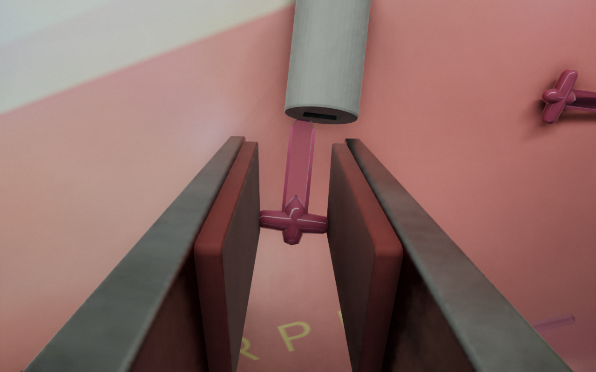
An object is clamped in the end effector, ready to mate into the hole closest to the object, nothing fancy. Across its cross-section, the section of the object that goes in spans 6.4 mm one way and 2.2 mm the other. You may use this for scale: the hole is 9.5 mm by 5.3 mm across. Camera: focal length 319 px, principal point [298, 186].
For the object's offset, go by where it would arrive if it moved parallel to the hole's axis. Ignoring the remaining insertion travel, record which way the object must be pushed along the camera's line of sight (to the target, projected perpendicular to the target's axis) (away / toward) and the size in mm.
Away, 7.7 mm
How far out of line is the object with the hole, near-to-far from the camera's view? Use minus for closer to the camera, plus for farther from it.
-7.7 mm
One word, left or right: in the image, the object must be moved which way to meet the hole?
right
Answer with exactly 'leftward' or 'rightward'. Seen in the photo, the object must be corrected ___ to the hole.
rightward
